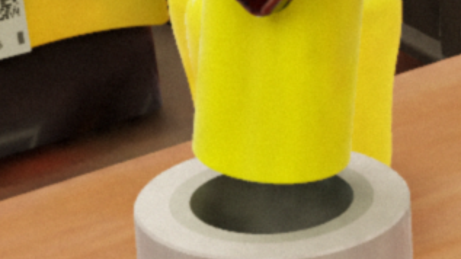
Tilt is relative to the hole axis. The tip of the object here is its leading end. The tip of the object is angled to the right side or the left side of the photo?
It is angled to the left side.
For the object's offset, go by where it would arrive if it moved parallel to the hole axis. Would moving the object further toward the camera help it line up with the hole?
Yes
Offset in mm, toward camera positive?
-3.2 mm
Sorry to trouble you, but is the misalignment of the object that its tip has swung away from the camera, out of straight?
No
